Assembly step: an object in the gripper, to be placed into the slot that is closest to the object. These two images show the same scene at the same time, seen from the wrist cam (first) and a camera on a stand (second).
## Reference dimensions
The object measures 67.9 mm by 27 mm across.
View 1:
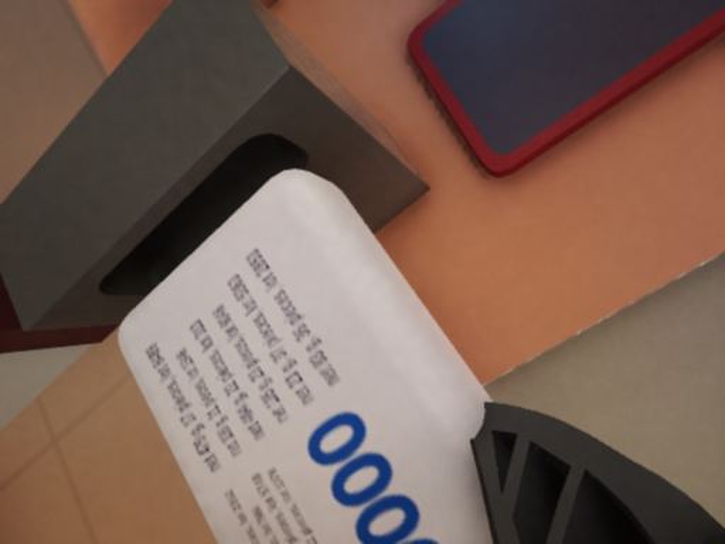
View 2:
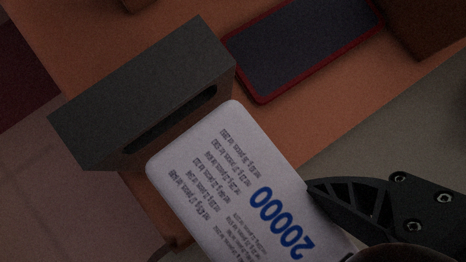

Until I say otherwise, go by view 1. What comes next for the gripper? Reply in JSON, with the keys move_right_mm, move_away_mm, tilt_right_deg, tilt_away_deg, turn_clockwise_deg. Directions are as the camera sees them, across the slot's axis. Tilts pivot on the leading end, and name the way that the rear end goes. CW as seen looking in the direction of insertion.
{"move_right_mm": -0.1, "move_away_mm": 7.9, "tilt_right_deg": -2, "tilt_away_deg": -1, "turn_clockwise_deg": 0}
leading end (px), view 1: (219, 249)
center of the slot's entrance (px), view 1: (205, 225)
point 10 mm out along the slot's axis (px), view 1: (221, 253)
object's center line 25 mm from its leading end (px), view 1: (268, 330)
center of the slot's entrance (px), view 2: (172, 120)
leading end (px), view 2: (188, 130)
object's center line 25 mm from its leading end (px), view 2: (214, 163)
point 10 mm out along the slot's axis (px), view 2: (181, 133)
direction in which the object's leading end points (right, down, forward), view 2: [-0.62, -0.78, 0.06]
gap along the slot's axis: 12.7 mm
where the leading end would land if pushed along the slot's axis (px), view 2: (176, 114)
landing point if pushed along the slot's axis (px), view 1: (197, 211)
